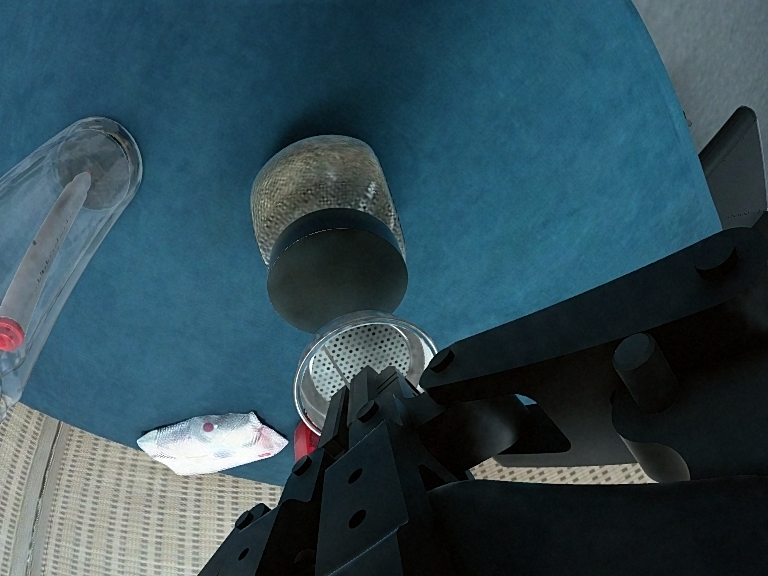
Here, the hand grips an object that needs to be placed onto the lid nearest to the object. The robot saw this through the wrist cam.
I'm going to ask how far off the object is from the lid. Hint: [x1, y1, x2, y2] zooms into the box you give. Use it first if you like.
[170, 110, 530, 470]
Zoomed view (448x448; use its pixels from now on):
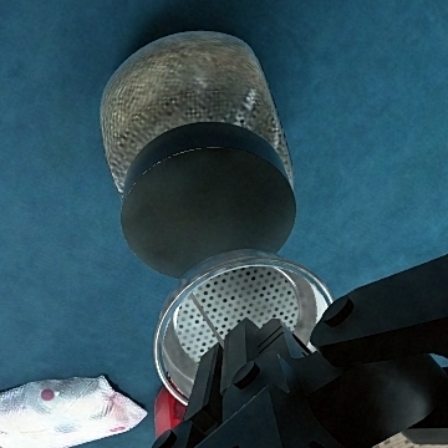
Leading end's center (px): (238, 320)
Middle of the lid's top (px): (209, 222)
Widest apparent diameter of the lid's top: 177 px
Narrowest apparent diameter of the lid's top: 134 px
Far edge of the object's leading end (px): (251, 378)
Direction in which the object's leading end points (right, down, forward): [-0.28, -0.31, 0.91]
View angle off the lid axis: 40.9°
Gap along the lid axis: 46.3 mm
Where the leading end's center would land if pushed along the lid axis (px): (221, 217)
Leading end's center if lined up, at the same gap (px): (224, 326)
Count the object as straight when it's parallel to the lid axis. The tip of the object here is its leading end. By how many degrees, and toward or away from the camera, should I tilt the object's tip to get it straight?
21.1 degrees, toward the camera.
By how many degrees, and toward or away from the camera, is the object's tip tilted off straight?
21.1 degrees, away from the camera.
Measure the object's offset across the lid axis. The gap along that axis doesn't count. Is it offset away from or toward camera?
Toward
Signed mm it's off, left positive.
-4.4 mm
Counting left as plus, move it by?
4.4 mm
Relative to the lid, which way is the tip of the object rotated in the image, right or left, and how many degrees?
Left, 7.8 degrees
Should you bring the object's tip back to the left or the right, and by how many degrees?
The right, 7.8°
